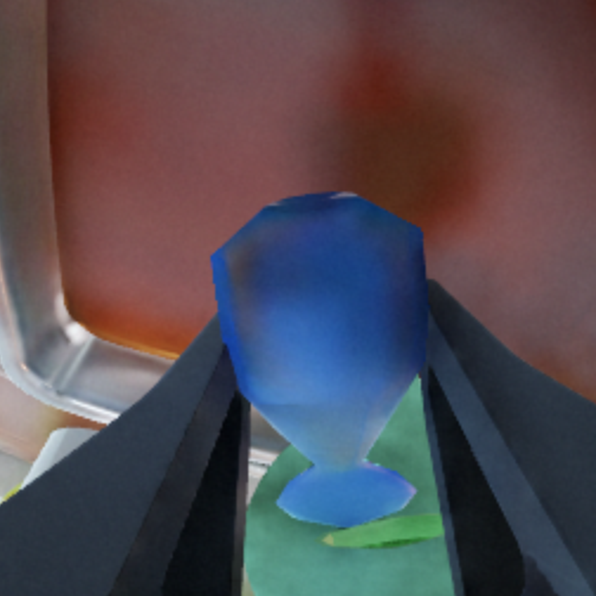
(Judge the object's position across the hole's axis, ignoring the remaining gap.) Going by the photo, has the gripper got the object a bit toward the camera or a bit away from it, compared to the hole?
A bit away from the camera, 3 mm.
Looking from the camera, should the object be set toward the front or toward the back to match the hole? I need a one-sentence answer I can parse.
It should be set toward the front.
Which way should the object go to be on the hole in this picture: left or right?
right
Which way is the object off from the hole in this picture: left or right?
left
